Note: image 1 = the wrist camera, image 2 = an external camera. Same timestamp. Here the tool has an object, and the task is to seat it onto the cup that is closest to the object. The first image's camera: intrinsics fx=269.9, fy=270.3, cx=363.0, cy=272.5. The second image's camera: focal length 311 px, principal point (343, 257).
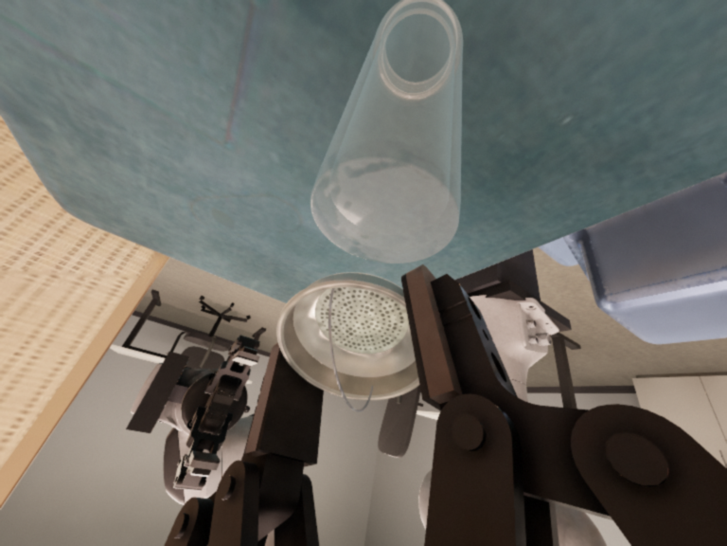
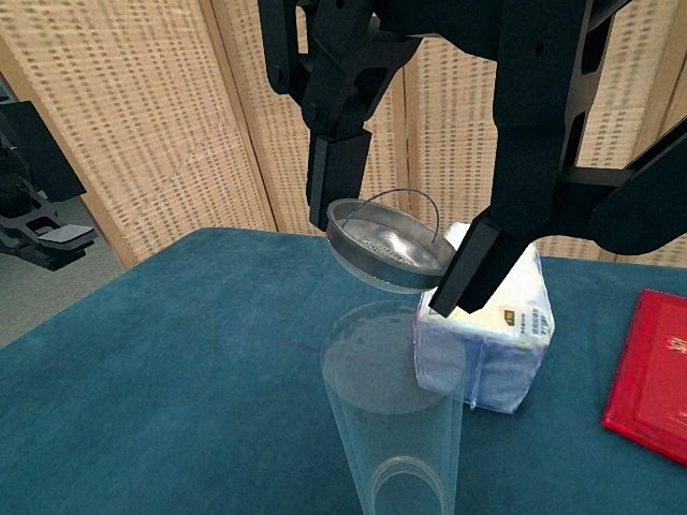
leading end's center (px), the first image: (361, 319)
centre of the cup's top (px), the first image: (381, 222)
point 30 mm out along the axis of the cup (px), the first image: (369, 279)
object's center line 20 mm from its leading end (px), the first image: (351, 362)
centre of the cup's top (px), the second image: (389, 346)
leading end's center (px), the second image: (379, 263)
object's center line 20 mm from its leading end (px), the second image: (400, 218)
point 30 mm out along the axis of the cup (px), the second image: (384, 296)
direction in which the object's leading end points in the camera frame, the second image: [-0.33, 0.82, 0.47]
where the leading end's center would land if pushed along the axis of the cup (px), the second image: (388, 346)
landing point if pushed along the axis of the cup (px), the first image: (380, 223)

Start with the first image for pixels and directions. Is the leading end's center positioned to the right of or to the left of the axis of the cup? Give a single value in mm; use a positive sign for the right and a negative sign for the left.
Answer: 0

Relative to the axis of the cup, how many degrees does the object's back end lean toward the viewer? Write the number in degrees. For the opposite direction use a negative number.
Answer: 28.1

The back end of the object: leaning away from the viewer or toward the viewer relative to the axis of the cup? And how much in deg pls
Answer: toward, 28.1°

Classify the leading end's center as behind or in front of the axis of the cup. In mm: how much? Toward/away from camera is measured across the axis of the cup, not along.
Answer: 0 mm
